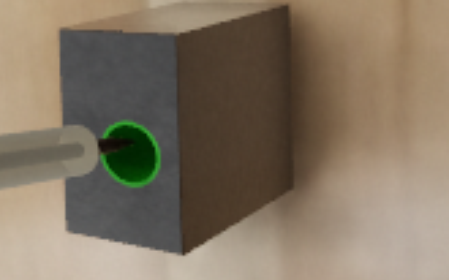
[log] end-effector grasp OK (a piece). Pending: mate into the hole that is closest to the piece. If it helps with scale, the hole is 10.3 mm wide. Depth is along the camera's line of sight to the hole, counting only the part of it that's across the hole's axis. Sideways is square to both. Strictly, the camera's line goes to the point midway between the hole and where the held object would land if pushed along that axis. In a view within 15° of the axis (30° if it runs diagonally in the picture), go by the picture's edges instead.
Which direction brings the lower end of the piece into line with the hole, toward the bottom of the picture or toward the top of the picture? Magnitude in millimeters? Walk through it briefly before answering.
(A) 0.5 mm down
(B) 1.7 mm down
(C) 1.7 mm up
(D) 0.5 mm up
Leading end at (133, 141), hole at (129, 153)
Gap along the axis ≈ 0.2 mm
Pushed straight in, it lands at (133, 141)
Its miss has a component of 10.0 px toward the top of the picture
Scale that way ≈ 5.86 px/mm
Offset = 10.0 / 5.86 = 1.7 mm
So: B
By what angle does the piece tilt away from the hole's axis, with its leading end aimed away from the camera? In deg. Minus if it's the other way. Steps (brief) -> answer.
Leading end at (133, 141)
30 mm back along its center line: (23, 158)
If it were straight, that would be at (37, 180)
The difference has a component of 4.2 px further from the camera
At about 5.17 px/mm, that's 4.2 / 5.17 = 0.8 mm
Its tail end leans asin(0.8 / 30) = 2° that way, so its leading end points nearer to the camera
So: -2
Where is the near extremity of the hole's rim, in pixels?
(153, 144)
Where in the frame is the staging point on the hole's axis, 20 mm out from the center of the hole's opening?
(68, 179)
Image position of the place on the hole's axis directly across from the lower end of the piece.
(129, 154)
